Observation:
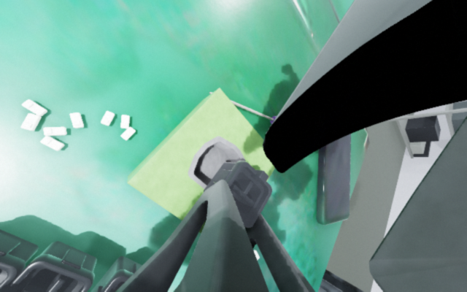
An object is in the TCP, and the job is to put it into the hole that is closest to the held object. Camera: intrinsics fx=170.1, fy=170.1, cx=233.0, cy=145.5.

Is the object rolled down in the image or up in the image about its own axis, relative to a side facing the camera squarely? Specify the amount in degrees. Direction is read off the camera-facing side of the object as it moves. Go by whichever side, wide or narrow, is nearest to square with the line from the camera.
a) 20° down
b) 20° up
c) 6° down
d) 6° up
b

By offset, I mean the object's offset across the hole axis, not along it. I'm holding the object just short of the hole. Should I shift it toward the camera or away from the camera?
I should shift it toward the camera.

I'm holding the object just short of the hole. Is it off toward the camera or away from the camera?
It's off away from the camera.
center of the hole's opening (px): [221, 169]
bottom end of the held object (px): [227, 188]
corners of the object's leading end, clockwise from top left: [224, 160], [249, 184], [230, 215], [201, 192]
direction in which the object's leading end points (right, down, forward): [-0.52, 0.05, 0.85]
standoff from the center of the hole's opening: 2.3 mm
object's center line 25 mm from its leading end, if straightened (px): [249, 195]
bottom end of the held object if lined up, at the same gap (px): [223, 170]
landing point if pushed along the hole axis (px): [225, 187]
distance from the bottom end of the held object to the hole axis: 12.8 mm
